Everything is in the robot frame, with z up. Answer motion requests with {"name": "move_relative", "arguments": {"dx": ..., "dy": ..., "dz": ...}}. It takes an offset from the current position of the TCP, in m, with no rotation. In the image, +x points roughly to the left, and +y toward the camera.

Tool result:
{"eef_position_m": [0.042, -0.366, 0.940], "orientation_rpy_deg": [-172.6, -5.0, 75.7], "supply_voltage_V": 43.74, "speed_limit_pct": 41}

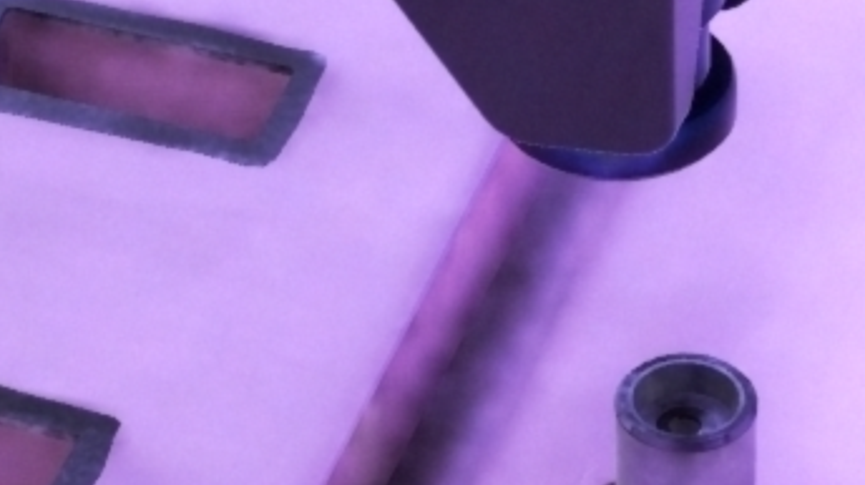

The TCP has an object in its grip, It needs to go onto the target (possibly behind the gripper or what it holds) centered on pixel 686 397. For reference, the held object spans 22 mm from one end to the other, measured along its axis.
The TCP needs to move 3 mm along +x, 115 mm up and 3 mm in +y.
{"name": "move_relative", "arguments": {"dx": 0.003, "dy": 0.003, "dz": 0.115}}

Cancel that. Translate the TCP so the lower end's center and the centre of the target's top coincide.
{"name": "move_relative", "arguments": {"dx": -0.004, "dy": 0.006, "dz": -0.016}}
